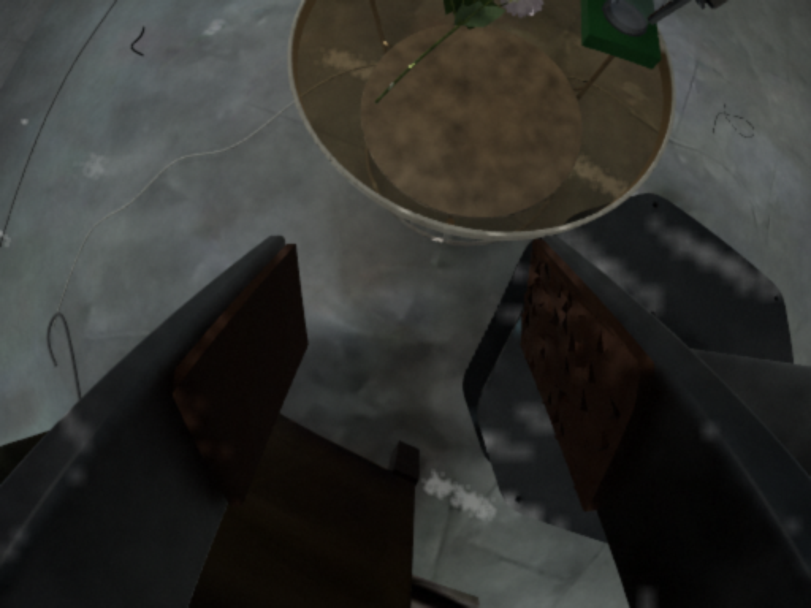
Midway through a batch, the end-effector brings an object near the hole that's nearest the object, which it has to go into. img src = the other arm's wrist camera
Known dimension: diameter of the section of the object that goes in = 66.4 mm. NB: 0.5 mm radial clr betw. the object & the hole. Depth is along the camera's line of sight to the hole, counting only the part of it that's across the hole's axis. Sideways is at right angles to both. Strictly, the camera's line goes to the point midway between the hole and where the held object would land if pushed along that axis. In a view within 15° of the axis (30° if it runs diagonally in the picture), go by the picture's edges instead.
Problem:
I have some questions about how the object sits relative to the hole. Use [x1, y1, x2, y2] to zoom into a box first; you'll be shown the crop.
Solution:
[530, 0, 690, 160]
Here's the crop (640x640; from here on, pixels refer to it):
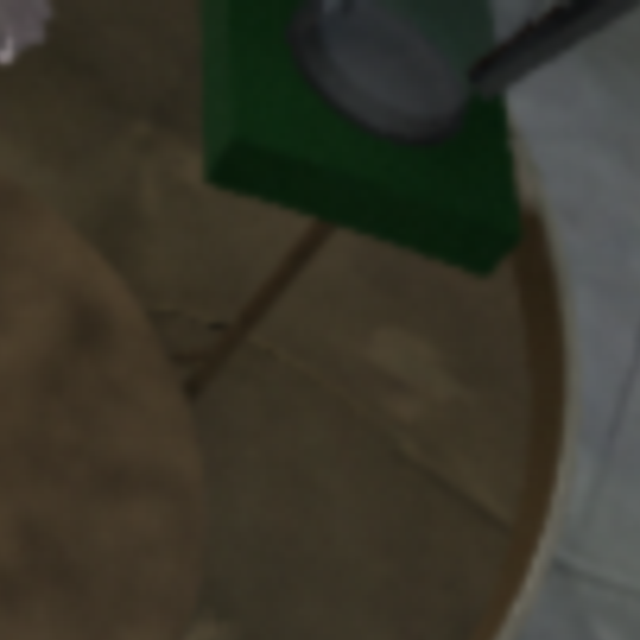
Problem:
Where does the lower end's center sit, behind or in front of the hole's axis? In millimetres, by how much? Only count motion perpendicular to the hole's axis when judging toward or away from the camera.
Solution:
Can't tell exactly from this view: somewhere between 1.0 mm behind and 19.0 mm behind. A closer look or another angle would help.
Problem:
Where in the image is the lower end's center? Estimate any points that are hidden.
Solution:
[392, 55]
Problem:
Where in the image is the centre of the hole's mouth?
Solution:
[378, 68]
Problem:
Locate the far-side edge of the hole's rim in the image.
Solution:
[406, 28]
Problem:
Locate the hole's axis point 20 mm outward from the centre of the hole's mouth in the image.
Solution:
[399, 39]
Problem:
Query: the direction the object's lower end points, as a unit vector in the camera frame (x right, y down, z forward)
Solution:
[0.03, 0.03, 1.00]
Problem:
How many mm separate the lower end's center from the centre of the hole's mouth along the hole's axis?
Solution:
Hard to tell from this far: roughly 0 to 33 mm. A closer look would settle it.
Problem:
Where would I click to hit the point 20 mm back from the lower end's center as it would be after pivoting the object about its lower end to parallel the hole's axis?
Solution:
[413, 25]
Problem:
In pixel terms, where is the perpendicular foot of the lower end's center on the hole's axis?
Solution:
[386, 57]
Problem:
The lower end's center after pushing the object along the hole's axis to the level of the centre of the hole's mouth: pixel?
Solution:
[384, 66]
